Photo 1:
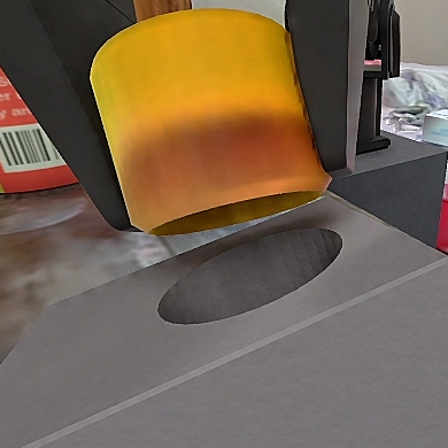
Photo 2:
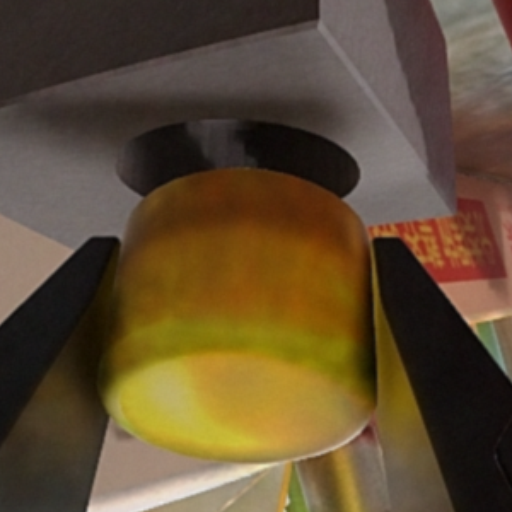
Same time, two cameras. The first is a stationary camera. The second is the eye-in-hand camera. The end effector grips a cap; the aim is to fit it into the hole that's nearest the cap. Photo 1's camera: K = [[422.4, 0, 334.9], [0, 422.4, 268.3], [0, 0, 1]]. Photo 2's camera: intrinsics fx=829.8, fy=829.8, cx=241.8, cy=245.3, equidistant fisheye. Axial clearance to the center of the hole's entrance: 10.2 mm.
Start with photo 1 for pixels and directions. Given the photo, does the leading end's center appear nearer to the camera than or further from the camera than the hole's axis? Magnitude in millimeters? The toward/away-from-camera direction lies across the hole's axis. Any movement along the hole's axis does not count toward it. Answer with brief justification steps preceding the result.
Photo 1: leading end at (239, 214), hole at (251, 268)
Photo 2: leading end at (247, 243), hole at (236, 175)
Let g be the gap along the axis, d the offset away from photo 1's camera, and s the offset to the right in photo 1
s ≈ 1.8 mm
In photo 1 it looks 9.4 mm out along the axis: 0.95 g + 0.32 d = 9.4
In photo 2 it looks 9.3 mm out along the axis: 0.92 g - 0.35 d - 0.18 s = 9.3
Solving: g = 10.2 mm, d = -0.8 mm
Final answer: Nearer, 0.8 mm
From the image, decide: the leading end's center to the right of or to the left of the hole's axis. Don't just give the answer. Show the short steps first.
Leading end at (239, 214), hole at (251, 268)
Gap along the axis ≈ 10.2 mm
Pushed straight in, it lands at (261, 266)
Its miss has a component of 9.9 px to the right
Scale that way ≈ 5.53 px/mm
Offset = 9.9 / 5.53 = 1.8 mm
Final answer: Right
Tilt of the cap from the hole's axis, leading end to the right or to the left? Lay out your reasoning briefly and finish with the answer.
Leading end at (239, 214)
20 mm back along its center line: (209, 100)
If it were straight, that would be at (190, 95)
The difference has a component of 16.7 px to the right
At about 6.21 px/mm, that's 16.7 / 6.21 = 2.7 mm
Its tail end leans asin(2.7 / 20) = 8° that way, so its leading end points to the left
Final answer: Left
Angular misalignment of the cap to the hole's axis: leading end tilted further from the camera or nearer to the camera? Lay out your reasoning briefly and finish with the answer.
If it were straight, the cap would be seen about 78° from end-on
It's seen about 97° from end-on
Its tail end leans 97 - 78 = 19° further from the camera, so its leading end points nearer to the camera
Final answer: Nearer
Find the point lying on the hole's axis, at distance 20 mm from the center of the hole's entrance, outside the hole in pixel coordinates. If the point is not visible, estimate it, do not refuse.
(206, 163)
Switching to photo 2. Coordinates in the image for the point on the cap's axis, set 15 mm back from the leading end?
(240, 335)
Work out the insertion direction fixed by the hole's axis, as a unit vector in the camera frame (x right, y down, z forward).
[0.04, -0.95, 0.31]
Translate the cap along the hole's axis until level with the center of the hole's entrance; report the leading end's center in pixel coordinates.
(250, 175)
